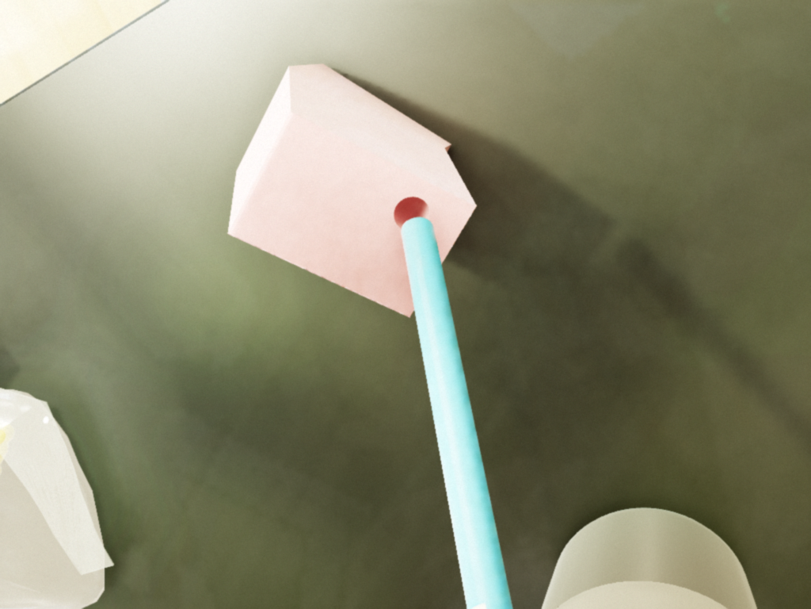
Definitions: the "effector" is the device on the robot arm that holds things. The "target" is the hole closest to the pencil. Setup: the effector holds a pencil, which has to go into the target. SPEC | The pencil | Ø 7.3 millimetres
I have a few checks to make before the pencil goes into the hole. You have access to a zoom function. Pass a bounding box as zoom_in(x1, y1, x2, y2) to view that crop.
zoom_in(290, 130, 510, 350)
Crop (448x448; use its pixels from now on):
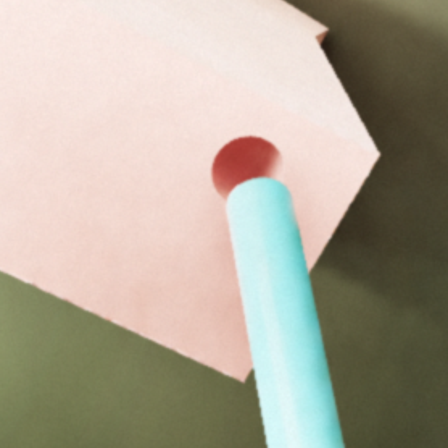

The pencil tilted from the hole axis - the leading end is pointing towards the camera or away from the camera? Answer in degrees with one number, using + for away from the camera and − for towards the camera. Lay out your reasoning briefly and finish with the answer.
If it were straight, the pencil would be seen about 22° from end-on
It's seen about 46° from end-on
Its rear end leans 46 - 22 = 24° away from the camera, so its leading end points towards the camera
=> -24

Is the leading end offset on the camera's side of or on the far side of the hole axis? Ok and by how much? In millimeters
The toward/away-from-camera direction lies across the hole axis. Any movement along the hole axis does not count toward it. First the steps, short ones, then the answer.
Leading end at (258, 197), hole at (248, 171)
Gap along the axis ≈ 17.1 mm
Pushed straight in, it lands at (239, 145)
Its miss has a component of 27.0 px towards the camera
Scale that way ≈ 8.13 px/mm
Offset = 27.0 / 8.13 = 3.3 mm
=> 3.3 mm to the camera's side

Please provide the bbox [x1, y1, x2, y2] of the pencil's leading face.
[224, 172, 291, 220]

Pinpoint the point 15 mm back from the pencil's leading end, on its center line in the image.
(277, 300)

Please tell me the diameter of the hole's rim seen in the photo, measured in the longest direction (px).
74

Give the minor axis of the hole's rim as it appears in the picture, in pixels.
70

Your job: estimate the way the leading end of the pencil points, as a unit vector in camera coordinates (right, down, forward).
[-0.13, -0.76, 0.64]

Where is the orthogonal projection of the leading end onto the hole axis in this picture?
(267, 224)

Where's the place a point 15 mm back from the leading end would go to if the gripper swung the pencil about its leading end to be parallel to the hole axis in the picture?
(276, 248)
